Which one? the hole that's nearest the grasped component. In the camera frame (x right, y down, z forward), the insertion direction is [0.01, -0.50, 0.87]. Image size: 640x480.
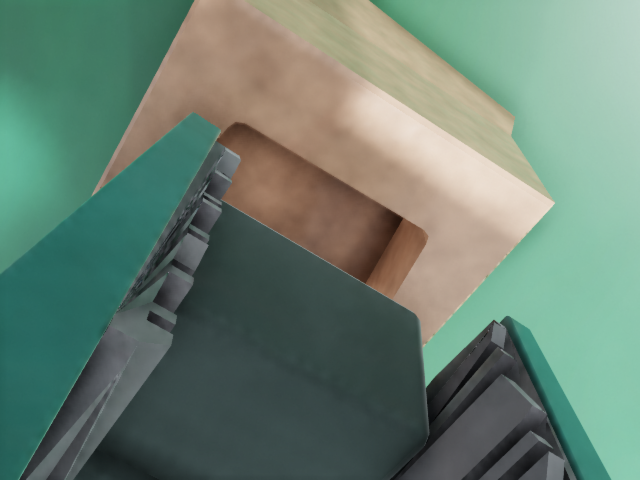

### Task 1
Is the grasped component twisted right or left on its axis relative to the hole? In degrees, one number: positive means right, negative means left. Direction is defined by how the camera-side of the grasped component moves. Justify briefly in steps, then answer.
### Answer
Across its leading end, its midline runs from (98, 317) to (336, 442)
Matched to the hole, that would run from (98, 317) to (336, 443)
So it's rolled about 0°
=> 0
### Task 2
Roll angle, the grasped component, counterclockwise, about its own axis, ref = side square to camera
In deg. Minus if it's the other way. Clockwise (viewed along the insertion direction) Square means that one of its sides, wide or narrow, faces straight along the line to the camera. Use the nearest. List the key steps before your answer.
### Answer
Across its leading end, its midline runs from (98, 317) to (336, 442)
Square to the camera, that would run from (88, 344) to (352, 420)
So it's rolled about 15° clockwise
=> -15
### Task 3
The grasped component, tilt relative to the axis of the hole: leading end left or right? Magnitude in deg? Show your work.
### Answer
Leading end at (222, 383)
20 mm back along its center line: (193, 477)
If it were straight, that would be at (203, 478)
The difference has a component of 10.2 px left
At about 7.06 px/mm, that's 10.2 / 7.06 = 1.4 mm
Its tail end leans asin(1.4 / 20) = 4° that way, so its leading end points right
=> right, 4 degrees
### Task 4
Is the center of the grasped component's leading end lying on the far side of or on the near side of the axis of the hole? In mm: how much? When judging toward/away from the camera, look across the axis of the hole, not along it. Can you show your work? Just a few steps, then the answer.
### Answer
Leading end at (222, 383), hole at (243, 310)
Gap along the axis ≈ 16.4 mm
Pushed straight in, it lands at (234, 324)
Its miss has a component of 15.3 px to the far side
Scale that way ≈ 4.29 px/mm
Offset = 15.3 / 4.29 = 3.6 mm
=> far side, 3.6 mm
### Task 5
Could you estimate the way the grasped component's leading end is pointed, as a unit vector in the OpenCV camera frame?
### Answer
[0.08, -0.49, 0.87]
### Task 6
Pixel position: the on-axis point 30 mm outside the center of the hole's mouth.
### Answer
(222, 428)
